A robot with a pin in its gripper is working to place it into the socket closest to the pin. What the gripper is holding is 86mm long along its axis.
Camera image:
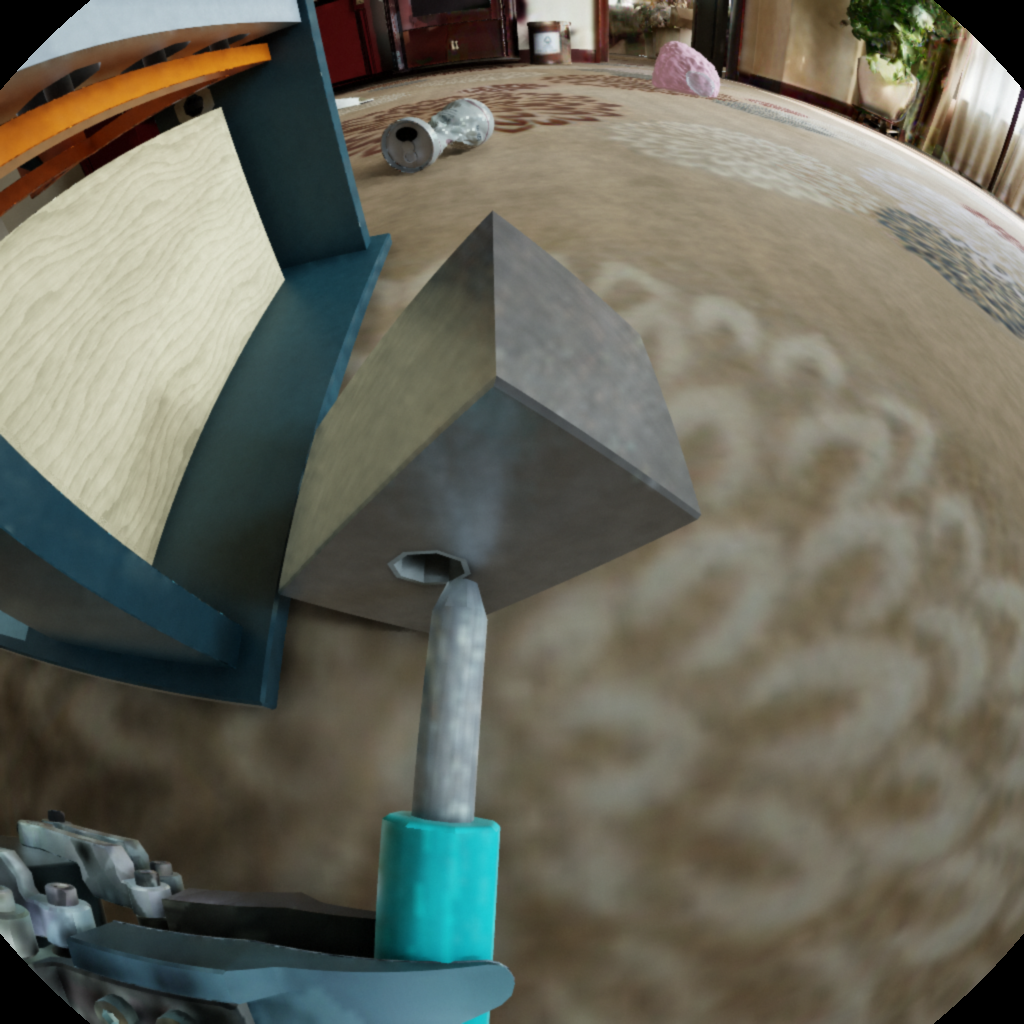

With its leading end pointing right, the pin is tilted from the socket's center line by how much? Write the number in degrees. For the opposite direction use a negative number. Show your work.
Leading end at x=463, y=583
50 mm back along its center line: x=439, y=877
If it were straight, that would be at x=468, y=879
The difference has a component of 29.0 px left
At about 6.65 px/mm, that's 29.0 / 6.65 = 4.4 mm
Its back end leans asin(4.4 / 50) = 5° that way, so its leading end points right
Final answer: 5
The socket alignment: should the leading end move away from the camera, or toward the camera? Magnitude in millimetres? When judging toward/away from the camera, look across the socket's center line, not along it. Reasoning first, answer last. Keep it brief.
Leading end at x=463, y=583, socket at x=429, y=569
Gap along the axis ≈ 1.8 mm
Pushed straight in, it lands at x=463, y=574
Its miss has a component of 3.8 px away from the camera
Scale that way ≈ 2.36 px/mm
Offset = 3.8 / 2.36 = 1.6 mm
Final answer: toward, 1.6 mm
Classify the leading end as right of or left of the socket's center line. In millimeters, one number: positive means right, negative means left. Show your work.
Leading end at x=463, y=583, socket at x=429, y=569
Gap along the axis ≈ 1.8 mm
Pushed straight in, it lands at x=463, y=574
Its miss has a component of 34.0 px right
Scale that way ≈ 5.69 px/mm
Offset = 34.0 / 5.69 = 6.0 mm
Final answer: 6.0
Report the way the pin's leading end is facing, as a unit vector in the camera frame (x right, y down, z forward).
[0.05, -0.85, 0.53]
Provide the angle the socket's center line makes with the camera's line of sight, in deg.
65°
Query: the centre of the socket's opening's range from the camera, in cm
8.0 cm
